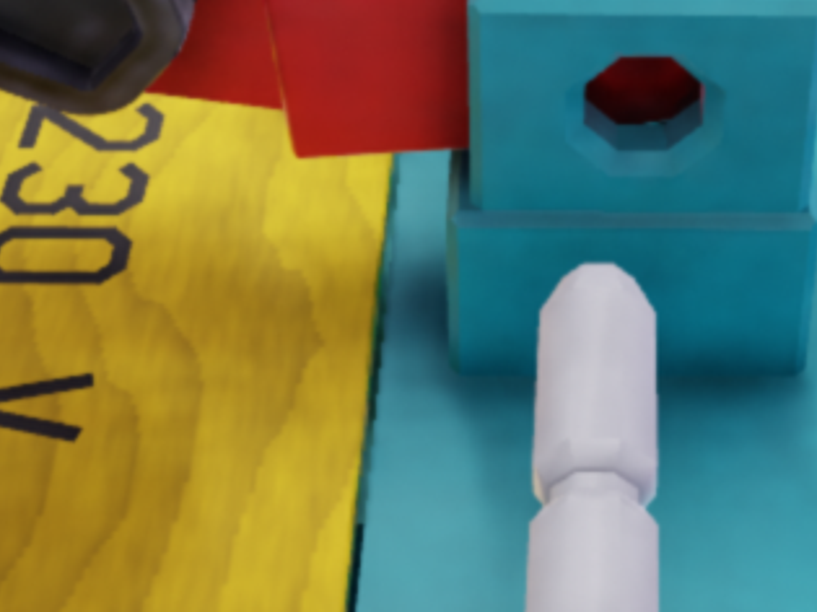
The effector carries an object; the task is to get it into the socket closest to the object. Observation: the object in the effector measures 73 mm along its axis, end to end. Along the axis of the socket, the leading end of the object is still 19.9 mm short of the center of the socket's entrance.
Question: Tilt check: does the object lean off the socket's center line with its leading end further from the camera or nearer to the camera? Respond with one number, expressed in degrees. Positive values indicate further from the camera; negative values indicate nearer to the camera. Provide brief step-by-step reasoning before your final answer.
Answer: If it were straight, the object would be seen about 44° from end-on
It's seen about 47° from end-on
Its tail end leans 47 - 44 = 3° further from the camera, so its leading end points nearer to the camera
Answer: -3
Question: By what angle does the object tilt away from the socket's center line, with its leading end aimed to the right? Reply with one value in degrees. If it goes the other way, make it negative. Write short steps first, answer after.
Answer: Leading end at [598, 285]
20 mm back along its center line: [594, 521]
If it were straight, that would be at [599, 509]
The difference has a component of 5.8 px to the left
At about 15.83 px/mm, that's 5.8 / 15.83 = 0.4 mm
Its tail end leans asin(0.4 / 20) = 1° that way, so its leading end points to the right
Answer: 1
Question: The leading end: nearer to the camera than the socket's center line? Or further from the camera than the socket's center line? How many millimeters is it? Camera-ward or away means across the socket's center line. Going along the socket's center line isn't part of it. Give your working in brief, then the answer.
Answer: Leading end at [598, 285], socket at [645, 115]
Gap along the axis ≈ 19.9 mm
Pushed straight in, it lands at [597, 108]
Its miss has a component of 7.6 px nearer to the camera
Scale that way ≈ 9.8 px/mm
Offset = 7.6 / 9.8 = 0.8 mm
Answer: nearer, 0.8 mm
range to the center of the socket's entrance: 16.3 cm
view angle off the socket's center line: 39°
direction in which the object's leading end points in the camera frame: [0.02, -0.59, 0.80]
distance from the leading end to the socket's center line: 3.9 mm
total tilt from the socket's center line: 4°
